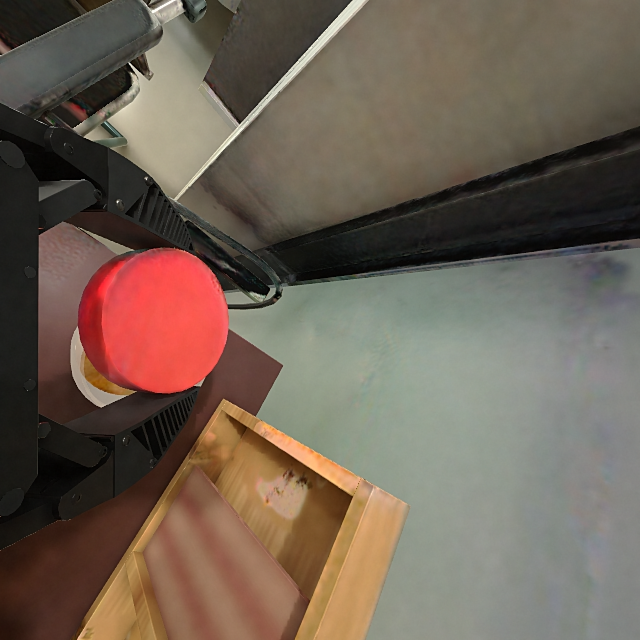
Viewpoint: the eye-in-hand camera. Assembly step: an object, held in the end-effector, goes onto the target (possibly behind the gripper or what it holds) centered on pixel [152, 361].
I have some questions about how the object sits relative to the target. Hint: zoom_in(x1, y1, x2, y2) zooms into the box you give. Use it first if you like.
zoom_in(0, 180, 360, 540)
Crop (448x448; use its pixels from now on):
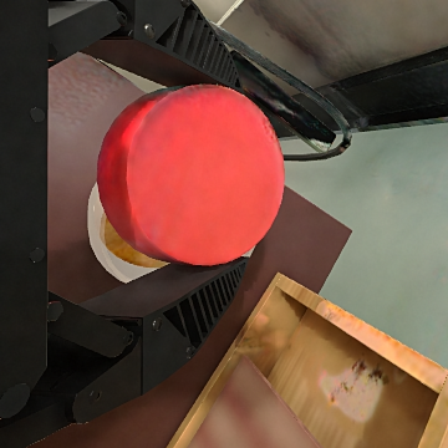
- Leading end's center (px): (196, 174)
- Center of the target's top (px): (189, 226)
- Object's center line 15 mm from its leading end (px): (222, 174)
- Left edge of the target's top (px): (98, 235)
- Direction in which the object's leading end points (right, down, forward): [-0.91, 0.01, 0.42]
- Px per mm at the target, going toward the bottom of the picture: 2.2
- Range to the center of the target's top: 19.5 cm
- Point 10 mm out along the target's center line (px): (194, 229)
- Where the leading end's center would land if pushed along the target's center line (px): (188, 173)
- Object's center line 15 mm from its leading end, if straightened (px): (205, 175)
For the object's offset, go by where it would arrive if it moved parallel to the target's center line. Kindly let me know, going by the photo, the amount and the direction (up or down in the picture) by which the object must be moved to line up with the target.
Down, 23.8 mm
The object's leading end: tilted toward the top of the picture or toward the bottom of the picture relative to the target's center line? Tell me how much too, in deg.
Down, 1°
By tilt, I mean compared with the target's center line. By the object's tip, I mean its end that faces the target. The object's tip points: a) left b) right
a
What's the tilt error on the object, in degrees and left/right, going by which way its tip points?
25° left
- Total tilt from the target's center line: 25°
